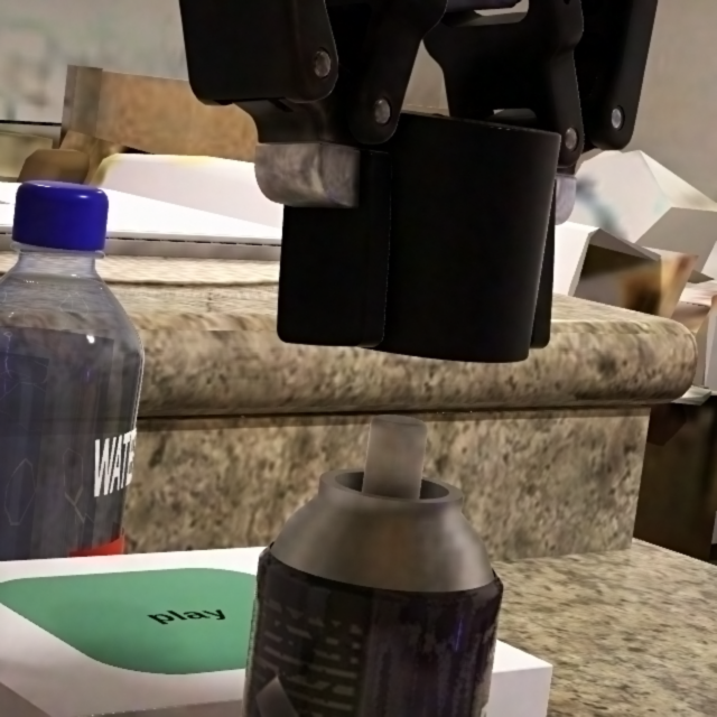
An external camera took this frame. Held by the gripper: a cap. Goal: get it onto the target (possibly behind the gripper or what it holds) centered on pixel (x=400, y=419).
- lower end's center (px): (404, 339)
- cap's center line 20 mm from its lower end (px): (418, 243)
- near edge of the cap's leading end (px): (402, 355)
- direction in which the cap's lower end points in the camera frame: [-0.14, 0.98, 0.13]
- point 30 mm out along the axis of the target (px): (417, 275)
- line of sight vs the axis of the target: 80°
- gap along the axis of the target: 16 mm
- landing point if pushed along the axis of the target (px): (395, 416)
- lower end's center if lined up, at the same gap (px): (409, 342)
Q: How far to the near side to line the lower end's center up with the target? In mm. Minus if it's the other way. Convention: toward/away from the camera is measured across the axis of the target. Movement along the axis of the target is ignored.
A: 3
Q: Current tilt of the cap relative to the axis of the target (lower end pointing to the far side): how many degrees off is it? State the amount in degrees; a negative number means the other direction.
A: -1
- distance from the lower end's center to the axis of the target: 3 mm
